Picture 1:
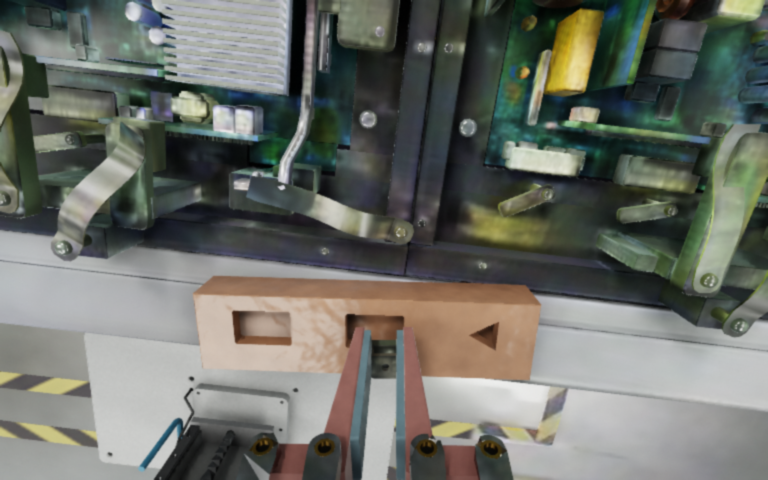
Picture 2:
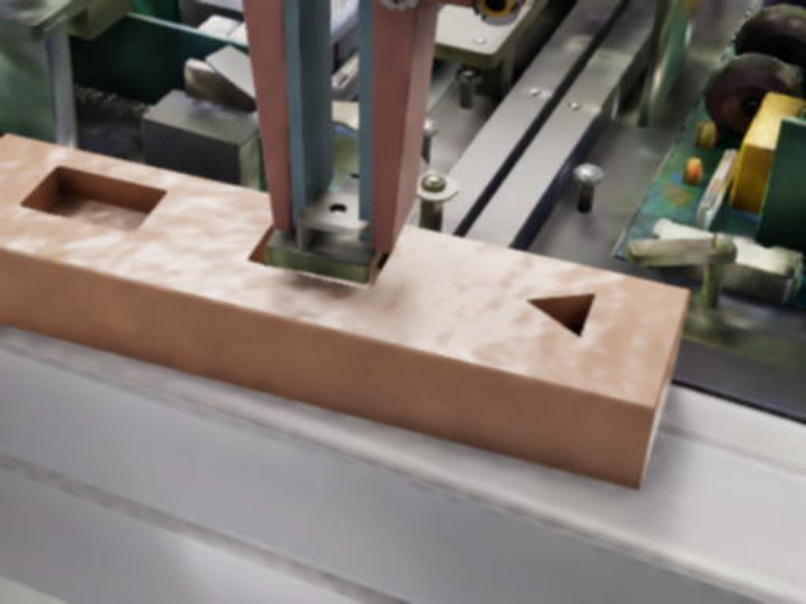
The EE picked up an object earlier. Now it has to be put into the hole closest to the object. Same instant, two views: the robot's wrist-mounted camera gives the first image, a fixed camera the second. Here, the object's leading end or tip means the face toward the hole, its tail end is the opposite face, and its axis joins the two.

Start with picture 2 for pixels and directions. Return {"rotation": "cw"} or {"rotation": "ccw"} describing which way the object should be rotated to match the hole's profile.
{"rotation": "cw"}

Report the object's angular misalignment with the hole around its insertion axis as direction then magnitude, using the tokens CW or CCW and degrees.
CCW 3

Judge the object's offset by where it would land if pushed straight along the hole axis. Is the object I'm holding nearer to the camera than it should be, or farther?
It's nearer than it should be.
